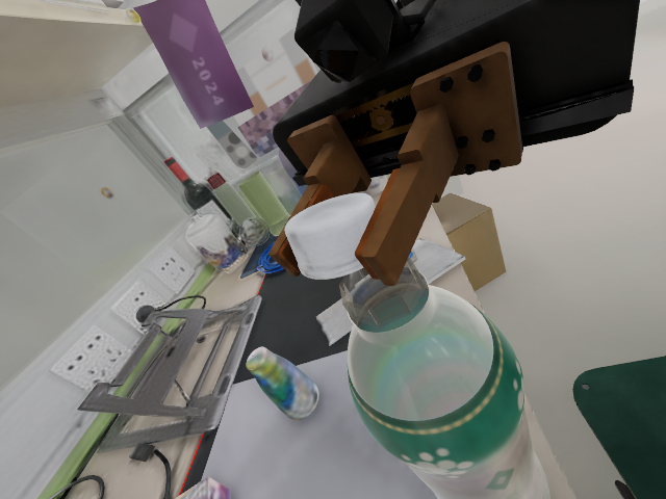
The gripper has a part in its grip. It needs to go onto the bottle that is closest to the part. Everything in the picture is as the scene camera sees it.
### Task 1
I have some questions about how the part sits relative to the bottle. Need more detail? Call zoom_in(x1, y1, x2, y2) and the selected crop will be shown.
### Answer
zoom_in(290, 150, 490, 350)
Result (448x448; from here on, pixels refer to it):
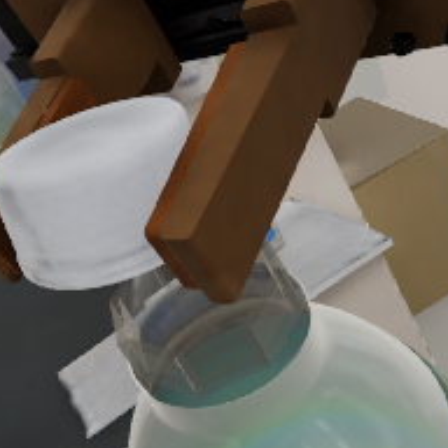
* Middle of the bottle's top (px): [191, 285]
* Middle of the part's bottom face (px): [117, 232]
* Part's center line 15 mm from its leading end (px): [83, 141]
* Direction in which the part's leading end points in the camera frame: [0.33, 0.86, 0.39]
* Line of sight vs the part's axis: 65.5°
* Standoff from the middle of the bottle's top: 0.5 cm
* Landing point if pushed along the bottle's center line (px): [131, 255]
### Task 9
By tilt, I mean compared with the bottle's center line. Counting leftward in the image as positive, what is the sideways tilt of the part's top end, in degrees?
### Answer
-9.9°
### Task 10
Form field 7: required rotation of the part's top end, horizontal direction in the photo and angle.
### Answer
Left, 9.9°
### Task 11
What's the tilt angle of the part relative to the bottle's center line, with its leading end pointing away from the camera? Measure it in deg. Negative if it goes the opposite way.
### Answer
-6.0
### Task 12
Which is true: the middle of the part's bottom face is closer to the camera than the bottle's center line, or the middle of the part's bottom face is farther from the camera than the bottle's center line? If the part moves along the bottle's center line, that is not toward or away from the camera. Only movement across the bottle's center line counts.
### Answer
Farther
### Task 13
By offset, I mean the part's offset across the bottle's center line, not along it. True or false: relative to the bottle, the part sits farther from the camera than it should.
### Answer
True
